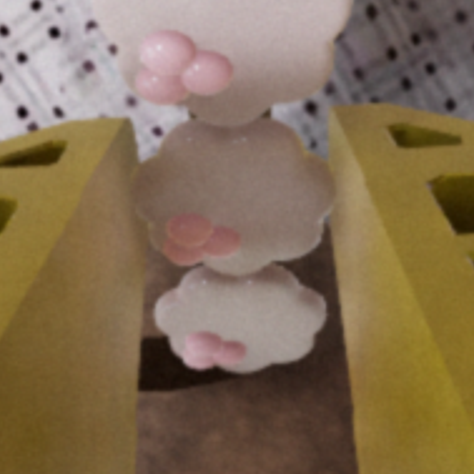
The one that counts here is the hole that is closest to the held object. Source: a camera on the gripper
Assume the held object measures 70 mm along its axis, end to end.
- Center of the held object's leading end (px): [243, 365]
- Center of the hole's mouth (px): [183, 354]
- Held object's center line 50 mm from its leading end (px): [230, 82]
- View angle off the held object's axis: 27 deg
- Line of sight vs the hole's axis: 28 deg
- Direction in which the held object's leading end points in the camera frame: [0.04, 0.74, 0.67]
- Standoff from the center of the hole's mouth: 3 mm
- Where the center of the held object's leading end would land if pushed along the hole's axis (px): [243, 375]
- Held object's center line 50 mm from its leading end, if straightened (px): [231, 81]
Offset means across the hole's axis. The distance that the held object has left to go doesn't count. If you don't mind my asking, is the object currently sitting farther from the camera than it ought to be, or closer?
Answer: closer
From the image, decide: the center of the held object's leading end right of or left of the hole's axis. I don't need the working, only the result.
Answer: Right
